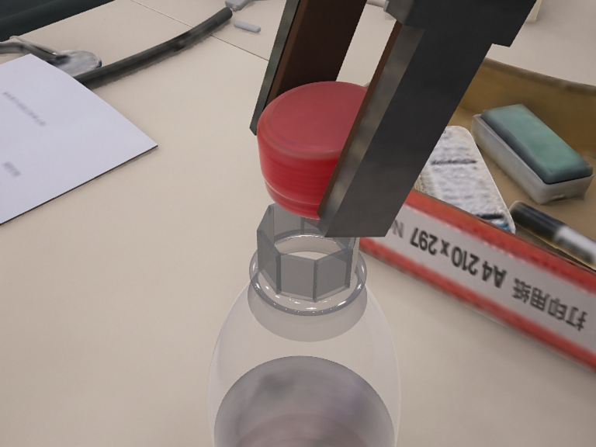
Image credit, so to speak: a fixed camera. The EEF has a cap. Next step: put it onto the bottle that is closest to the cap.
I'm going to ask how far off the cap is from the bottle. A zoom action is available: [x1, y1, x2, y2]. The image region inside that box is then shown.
[180, 40, 450, 310]
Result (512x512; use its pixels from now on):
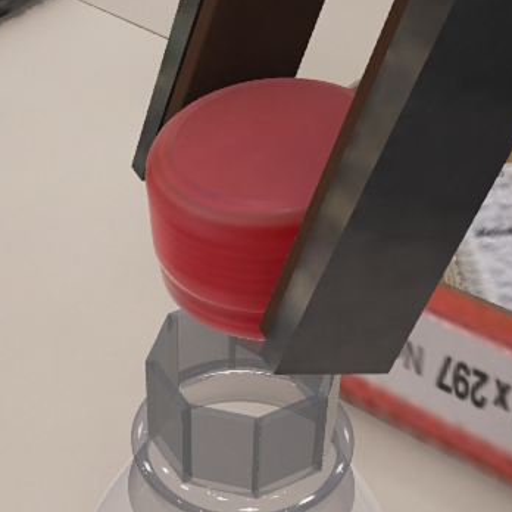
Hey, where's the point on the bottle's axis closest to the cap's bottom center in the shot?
(248, 266)
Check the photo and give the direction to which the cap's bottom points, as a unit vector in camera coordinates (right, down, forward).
[0.09, 0.72, 0.69]
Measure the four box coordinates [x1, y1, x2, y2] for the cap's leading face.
[161, 182, 408, 343]
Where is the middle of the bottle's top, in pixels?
(245, 354)
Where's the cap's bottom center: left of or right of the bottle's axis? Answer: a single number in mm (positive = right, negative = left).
4.4
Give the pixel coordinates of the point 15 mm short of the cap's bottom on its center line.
(276, 160)
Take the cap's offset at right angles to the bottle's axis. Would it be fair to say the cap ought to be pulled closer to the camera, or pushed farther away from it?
pulled
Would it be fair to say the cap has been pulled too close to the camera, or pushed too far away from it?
pushed
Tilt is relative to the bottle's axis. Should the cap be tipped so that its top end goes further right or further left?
right
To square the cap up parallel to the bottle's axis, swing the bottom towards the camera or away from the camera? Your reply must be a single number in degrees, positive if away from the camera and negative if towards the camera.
-2.2
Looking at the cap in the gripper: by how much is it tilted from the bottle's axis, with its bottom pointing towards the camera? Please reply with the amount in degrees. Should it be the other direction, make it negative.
-2.2
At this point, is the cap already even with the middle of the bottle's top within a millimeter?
No
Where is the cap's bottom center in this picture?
(283, 257)
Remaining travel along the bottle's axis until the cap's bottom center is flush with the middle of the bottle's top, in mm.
15.0 mm
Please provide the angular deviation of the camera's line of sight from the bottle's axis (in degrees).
47.6 deg
